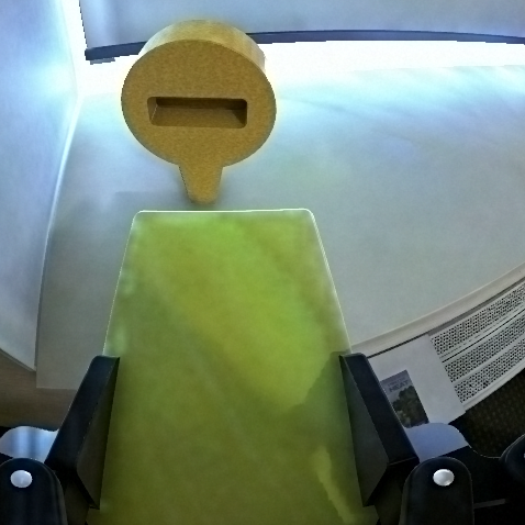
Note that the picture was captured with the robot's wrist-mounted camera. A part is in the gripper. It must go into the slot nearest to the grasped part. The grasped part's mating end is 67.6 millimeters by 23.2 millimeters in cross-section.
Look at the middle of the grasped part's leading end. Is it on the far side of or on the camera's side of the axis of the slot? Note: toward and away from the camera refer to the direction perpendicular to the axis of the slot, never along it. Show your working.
Leading end at (223, 227), slot at (196, 112)
Gap along the axis ≈ 115.8 mm
Pushed straight in, it lands at (233, 78)
Its miss has a component of 39.7 px towards the camera
Scale that way ≈ 1.26 px/mm
Offset = 39.7 / 1.26 = 31.5 mm
=> Camera's side
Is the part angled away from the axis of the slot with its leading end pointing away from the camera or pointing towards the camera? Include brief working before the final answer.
If it were straight, the part would be seen about 54° from end-on
It's seen about 46° from end-on
Its back end leans 54 - 46 = 8° towards the camera, so its leading end points away from the camera
=> Away
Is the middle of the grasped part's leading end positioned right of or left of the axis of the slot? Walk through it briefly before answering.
Leading end at (223, 227), slot at (196, 112)
Gap along the axis ≈ 115.8 mm
Pushed straight in, it lands at (233, 78)
Its miss has a component of 31.4 px right
Scale that way ≈ 1.5 px/mm
Offset = 31.4 / 1.5 = 20.9 mm
=> Right
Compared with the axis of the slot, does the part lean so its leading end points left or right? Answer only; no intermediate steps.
Left
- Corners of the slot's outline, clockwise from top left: (146, 96), (247, 98), (246, 128), (150, 125)
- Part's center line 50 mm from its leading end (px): (227, 344)
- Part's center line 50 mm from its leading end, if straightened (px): (215, 352)
